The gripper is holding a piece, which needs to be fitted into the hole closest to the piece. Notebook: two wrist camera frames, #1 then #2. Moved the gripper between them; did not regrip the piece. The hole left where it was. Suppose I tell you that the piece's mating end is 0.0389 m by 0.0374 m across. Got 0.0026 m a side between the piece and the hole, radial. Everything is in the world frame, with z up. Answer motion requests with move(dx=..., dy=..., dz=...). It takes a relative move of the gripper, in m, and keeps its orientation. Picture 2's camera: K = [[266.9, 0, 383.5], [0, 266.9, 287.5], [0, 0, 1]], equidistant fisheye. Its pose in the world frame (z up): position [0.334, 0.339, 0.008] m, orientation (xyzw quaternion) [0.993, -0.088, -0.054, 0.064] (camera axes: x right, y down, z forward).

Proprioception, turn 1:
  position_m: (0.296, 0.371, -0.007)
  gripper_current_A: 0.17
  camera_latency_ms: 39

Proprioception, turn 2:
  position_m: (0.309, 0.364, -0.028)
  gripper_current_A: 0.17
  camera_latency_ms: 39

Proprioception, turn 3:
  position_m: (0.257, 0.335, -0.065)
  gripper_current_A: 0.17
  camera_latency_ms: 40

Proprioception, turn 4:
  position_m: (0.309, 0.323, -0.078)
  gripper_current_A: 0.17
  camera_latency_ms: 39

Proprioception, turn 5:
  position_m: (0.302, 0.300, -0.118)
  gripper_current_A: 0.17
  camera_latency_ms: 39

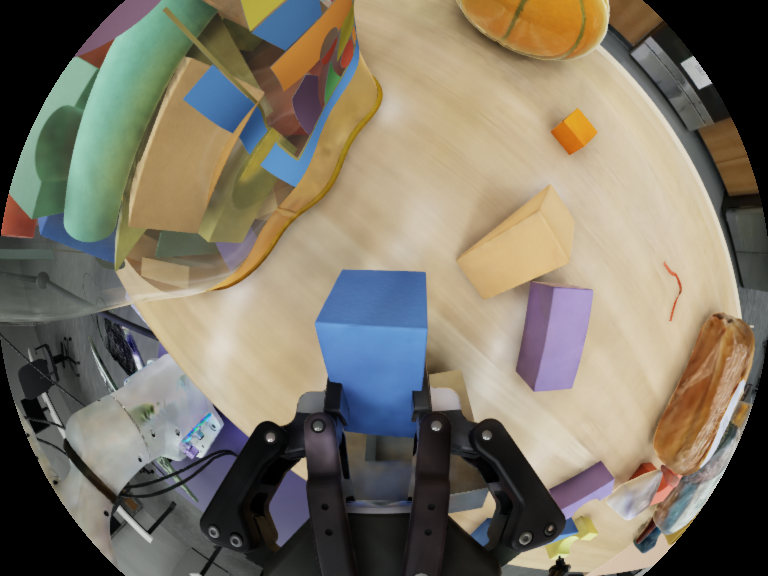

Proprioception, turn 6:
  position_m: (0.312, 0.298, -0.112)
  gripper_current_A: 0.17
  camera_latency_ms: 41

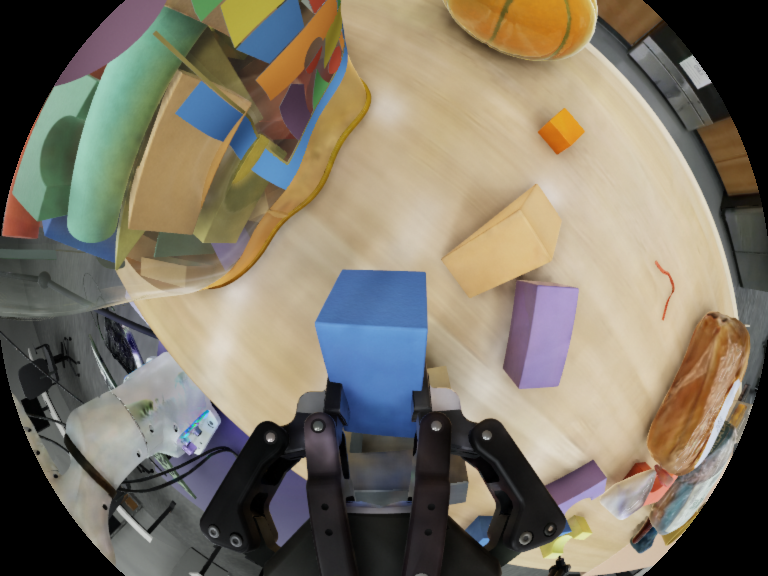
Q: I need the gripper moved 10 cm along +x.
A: move(dx=0.100, dy=0.000, dz=0.000)

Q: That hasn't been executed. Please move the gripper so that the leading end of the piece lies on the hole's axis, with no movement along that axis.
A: move(dx=-0.002, dy=0.001, dz=-0.002)

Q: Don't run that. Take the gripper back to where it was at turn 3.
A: move(dx=-0.055, dy=0.037, dz=0.047)
